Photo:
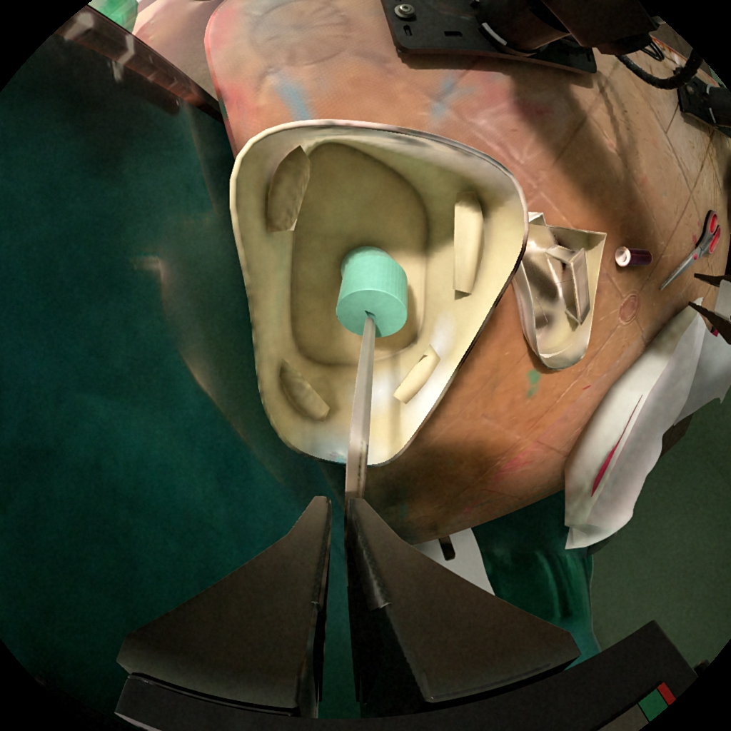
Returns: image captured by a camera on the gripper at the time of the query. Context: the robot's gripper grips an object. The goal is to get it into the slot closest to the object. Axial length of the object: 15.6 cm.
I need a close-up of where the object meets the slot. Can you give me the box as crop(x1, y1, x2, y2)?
crop(340, 280, 440, 380)
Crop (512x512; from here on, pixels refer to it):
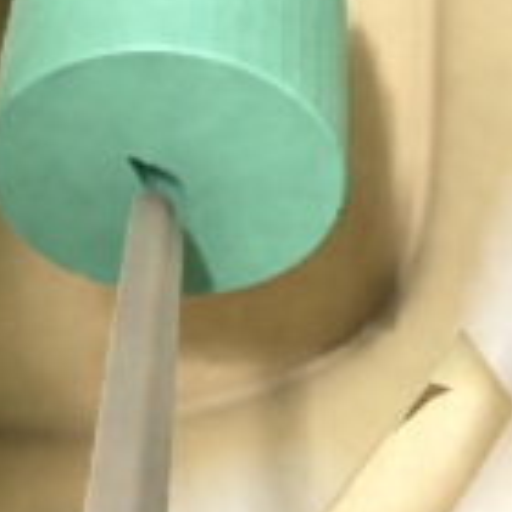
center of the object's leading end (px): (161, 200)
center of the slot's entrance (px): (162, 183)
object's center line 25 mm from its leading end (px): (151, 311)
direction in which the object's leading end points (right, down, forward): [0.06, -0.62, 0.78]
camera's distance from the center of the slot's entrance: 20.1 cm
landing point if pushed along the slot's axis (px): (161, 193)
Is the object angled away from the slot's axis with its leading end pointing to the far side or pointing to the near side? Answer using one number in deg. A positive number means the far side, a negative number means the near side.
+18.2
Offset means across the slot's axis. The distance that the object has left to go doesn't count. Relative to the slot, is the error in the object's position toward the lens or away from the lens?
Away from the lens
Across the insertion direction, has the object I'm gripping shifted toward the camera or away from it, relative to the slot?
It has shifted away from the camera.
